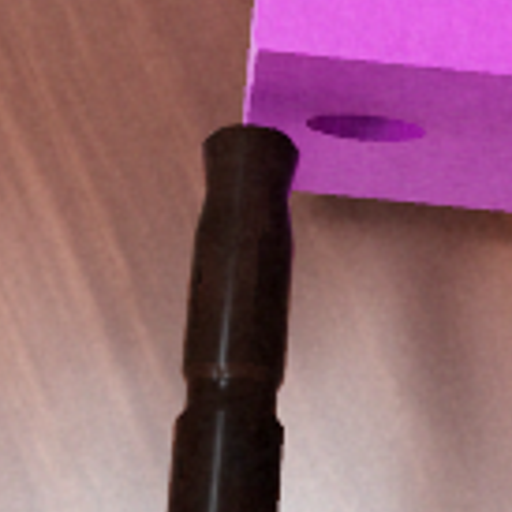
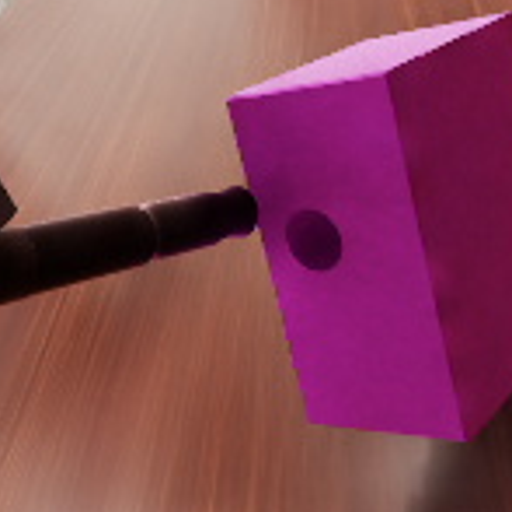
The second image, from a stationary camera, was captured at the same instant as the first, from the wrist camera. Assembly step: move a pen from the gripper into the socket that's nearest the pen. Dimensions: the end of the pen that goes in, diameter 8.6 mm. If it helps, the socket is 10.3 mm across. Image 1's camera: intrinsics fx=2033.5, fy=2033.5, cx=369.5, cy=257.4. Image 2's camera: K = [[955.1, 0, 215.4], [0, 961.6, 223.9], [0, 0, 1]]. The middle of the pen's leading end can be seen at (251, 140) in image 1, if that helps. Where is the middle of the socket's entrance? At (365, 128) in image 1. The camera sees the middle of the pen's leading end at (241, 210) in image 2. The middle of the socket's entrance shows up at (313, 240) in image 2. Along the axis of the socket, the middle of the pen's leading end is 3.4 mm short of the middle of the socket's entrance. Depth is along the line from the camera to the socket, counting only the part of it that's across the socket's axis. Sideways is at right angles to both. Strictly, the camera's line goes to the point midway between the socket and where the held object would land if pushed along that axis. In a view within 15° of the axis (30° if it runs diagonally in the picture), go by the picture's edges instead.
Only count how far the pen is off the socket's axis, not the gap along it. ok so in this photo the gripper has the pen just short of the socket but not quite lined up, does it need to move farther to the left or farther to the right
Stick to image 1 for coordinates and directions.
farther to the right

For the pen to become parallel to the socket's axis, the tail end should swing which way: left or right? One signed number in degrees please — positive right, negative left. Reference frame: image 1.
-1

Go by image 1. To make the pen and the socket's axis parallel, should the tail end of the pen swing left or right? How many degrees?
Left, 1°

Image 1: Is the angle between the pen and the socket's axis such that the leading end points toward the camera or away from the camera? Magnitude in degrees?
Away, 11°

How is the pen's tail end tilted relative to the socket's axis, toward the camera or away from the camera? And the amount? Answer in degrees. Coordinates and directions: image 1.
Toward, 11°

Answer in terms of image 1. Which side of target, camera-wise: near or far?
Near.

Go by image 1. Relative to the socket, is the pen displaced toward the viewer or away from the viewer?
Toward the viewer
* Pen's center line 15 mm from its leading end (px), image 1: (237, 315)
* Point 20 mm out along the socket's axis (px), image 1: (345, 361)
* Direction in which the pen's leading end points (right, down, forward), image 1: [0.05, -0.94, 0.33]
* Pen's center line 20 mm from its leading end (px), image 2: (153, 231)
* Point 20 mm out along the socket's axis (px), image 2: (235, 291)
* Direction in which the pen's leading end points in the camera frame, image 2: [0.64, -0.16, 0.75]
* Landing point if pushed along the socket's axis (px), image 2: (254, 203)
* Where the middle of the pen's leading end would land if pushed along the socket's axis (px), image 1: (255, 99)
